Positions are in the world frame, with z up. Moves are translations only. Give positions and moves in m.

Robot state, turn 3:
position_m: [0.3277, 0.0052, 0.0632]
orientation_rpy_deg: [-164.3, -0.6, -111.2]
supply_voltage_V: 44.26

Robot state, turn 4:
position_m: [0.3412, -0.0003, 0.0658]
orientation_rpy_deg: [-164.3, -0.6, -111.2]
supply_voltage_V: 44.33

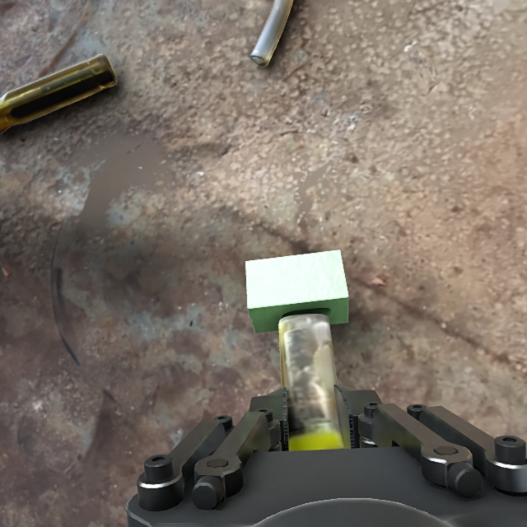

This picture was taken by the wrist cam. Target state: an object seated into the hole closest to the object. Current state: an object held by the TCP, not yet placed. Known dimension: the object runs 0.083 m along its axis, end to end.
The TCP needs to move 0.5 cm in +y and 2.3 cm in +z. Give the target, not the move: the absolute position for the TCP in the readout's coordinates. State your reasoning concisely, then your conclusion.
Now at [0.3412, -0.0003, 0.0658]
Move by [0.0000, 0.0050, 0.0230]
x: 0.3412 + 0.0000 = 0.3412
y: -0.0003 + 0.0050 = 0.0047
z: 0.0658 + 0.0230 = 0.0888
=> [0.3412, 0.0047, 0.0888]

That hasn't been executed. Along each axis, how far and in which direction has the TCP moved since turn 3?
[0.0135, -0.0055, 0.0026]
